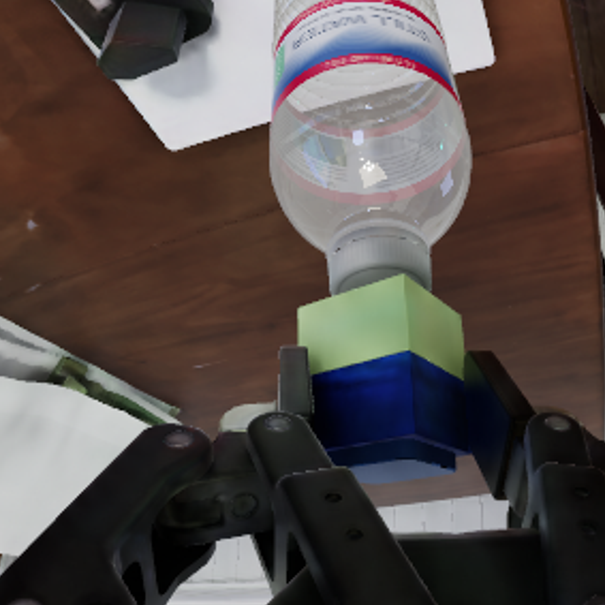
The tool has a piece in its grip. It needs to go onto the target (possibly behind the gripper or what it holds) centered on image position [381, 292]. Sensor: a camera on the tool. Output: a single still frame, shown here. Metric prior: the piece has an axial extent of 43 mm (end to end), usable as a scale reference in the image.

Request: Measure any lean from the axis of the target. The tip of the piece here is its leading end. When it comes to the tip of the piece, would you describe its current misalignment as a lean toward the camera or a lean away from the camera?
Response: Toward
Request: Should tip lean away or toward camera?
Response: away
